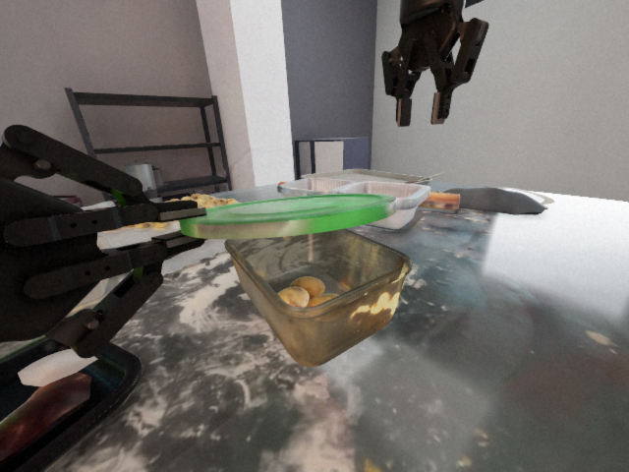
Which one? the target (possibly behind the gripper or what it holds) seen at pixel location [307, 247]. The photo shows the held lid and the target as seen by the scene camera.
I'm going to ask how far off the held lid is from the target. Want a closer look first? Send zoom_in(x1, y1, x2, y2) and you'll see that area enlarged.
zoom_in(180, 70, 550, 440)
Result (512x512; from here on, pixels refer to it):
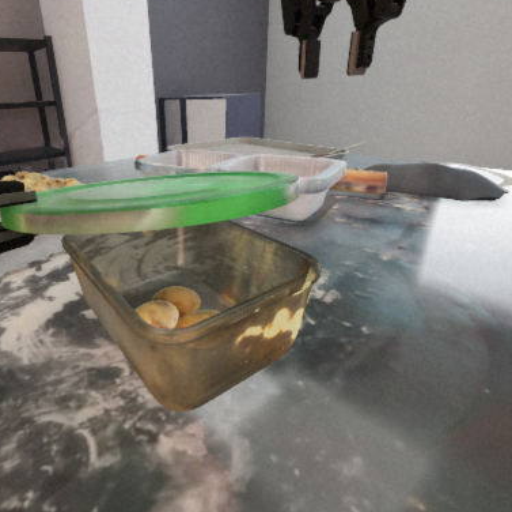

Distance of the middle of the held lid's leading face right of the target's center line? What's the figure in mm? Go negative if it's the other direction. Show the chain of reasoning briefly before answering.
Leading end at [155, 200], target at [176, 246]
Gap along the axis ≈ 35.8 mm
Pushed straight on, it lands at [158, 245]
Its miss has a component of 17.5 px left
Scale that way ≈ 1.34 px/mm
Offset = 17.5 / 1.34 = 13.1 mm
Answer: -13.1

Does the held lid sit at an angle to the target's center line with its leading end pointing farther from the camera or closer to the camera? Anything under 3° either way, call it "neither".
closer

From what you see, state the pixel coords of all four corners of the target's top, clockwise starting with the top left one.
[53, 232], [185, 201], [339, 265], [155, 352]

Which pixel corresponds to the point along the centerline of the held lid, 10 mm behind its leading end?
[153, 186]

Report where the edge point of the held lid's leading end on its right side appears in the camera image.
[289, 187]

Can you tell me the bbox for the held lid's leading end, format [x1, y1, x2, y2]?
[2, 183, 299, 234]

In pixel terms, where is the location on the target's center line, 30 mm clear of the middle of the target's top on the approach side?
[174, 208]

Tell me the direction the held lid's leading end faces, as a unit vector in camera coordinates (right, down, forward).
[0.08, 0.97, 0.22]

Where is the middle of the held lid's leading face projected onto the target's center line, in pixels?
[173, 200]

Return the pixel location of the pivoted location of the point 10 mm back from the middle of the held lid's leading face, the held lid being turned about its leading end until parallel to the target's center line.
[154, 186]
